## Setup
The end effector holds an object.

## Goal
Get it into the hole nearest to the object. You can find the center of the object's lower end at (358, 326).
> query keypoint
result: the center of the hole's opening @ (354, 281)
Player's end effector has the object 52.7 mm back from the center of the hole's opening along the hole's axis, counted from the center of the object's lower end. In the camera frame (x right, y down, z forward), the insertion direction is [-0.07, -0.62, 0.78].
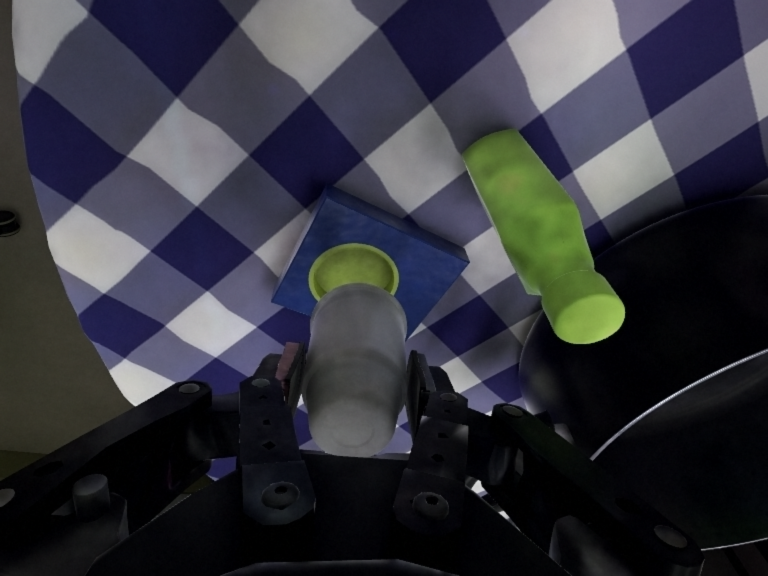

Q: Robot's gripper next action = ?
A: Tilt the object's back end 3° right and 15° away from the camera, pivoting on its leading end. Move the object 1.7 mm left and 13.4 mm away from the camera. Then guide it straight in.
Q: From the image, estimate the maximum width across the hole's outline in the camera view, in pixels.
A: 81 px
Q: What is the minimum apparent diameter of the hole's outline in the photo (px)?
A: 64 px
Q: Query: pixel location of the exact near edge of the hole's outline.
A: (352, 247)
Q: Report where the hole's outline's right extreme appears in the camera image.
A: (394, 280)
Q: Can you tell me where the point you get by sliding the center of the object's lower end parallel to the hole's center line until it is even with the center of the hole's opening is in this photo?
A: (356, 262)
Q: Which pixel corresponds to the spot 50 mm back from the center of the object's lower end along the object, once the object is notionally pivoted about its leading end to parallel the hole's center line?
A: (362, 416)
